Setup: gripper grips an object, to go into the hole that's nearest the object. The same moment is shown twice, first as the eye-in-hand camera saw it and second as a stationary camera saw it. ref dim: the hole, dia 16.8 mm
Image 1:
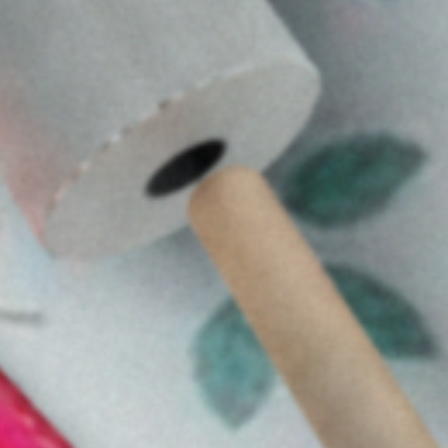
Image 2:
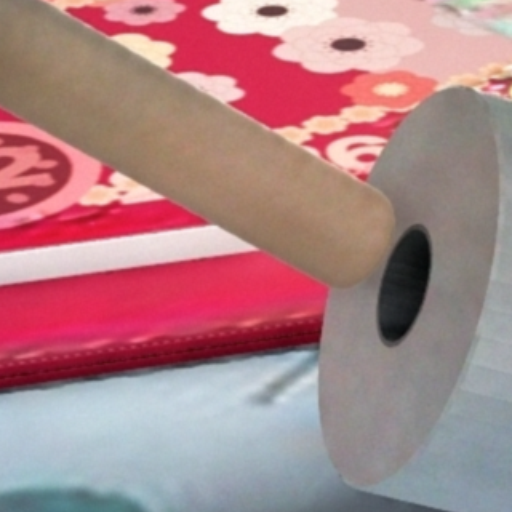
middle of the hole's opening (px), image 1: (186, 168)
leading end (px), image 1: (216, 183)
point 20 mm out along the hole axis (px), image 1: (243, 255)
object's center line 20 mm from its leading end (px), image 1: (268, 267)
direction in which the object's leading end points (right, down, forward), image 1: [-0.47, -0.74, 0.48]
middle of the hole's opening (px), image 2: (404, 285)
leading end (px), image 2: (376, 251)
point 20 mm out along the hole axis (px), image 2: (278, 252)
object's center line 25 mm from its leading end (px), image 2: (236, 173)
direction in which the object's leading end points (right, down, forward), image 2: [0.79, 0.44, 0.43]
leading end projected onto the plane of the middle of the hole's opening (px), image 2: (425, 264)
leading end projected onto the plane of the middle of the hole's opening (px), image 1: (193, 149)

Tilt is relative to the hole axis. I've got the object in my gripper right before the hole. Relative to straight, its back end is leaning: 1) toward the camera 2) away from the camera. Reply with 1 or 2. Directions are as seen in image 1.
1

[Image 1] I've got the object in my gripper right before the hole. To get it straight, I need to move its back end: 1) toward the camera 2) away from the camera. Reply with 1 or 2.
2

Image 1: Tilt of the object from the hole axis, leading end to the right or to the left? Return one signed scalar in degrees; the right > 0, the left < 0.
1.3

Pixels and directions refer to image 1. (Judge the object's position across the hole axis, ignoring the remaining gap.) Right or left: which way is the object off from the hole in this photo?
It's off to the right.

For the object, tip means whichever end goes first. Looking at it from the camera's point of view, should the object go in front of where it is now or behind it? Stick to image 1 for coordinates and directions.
behind
